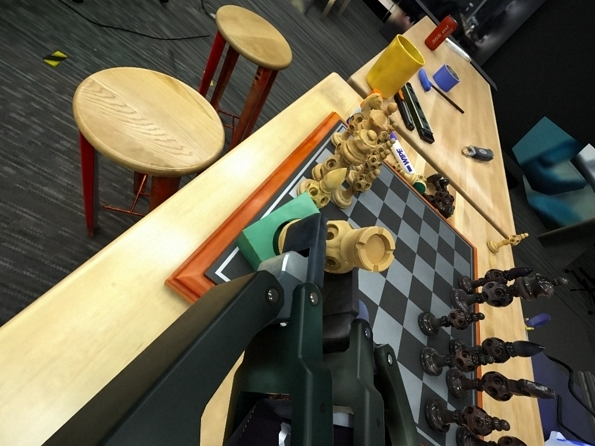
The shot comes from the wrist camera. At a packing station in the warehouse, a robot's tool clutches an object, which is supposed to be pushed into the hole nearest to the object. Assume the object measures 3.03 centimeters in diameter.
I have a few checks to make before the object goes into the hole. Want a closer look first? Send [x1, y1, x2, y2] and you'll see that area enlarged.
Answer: [230, 130, 410, 310]
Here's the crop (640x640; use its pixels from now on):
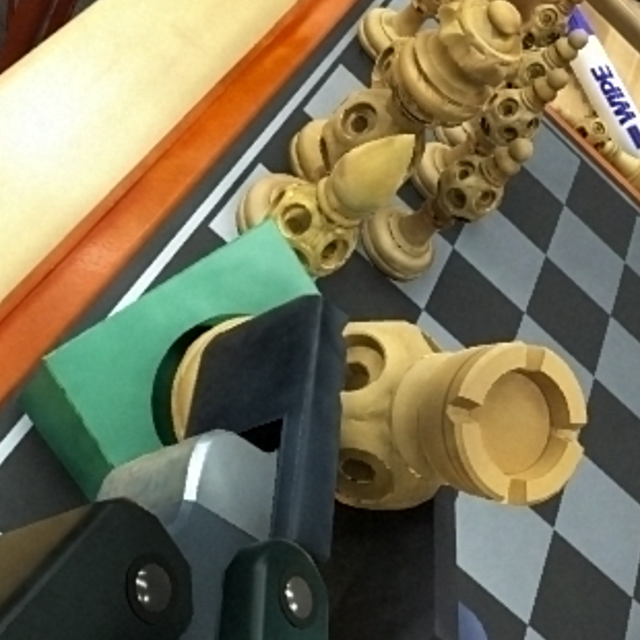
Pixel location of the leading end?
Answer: (247, 401)
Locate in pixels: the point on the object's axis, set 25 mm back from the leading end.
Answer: (310, 404)
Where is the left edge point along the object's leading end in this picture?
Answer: (167, 402)
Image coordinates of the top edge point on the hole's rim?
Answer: (238, 312)
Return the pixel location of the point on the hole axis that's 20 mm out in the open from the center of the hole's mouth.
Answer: (259, 403)
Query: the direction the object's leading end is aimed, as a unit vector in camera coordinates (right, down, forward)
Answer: [-0.38, 0.05, 0.92]
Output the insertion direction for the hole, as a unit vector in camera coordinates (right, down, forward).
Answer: [-0.18, 0.06, 0.98]
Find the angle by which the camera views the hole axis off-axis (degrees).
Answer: 11
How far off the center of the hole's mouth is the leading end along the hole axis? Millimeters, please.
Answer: Can't tell exactly from nearly end-on: probably 1 to 20 mm. A look from the side would settle it.
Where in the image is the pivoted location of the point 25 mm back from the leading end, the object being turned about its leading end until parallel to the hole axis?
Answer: (279, 404)
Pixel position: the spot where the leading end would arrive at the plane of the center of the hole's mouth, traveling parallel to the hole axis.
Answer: (234, 400)
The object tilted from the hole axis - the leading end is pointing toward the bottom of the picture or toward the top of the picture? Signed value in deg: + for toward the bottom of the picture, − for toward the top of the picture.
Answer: 0
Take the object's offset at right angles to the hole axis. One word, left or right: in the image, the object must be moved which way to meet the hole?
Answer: right
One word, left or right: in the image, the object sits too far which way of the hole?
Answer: left
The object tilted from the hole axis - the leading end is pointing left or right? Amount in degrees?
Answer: 12° left
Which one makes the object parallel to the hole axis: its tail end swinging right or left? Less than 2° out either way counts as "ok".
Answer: Left
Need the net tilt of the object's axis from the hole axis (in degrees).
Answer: 12
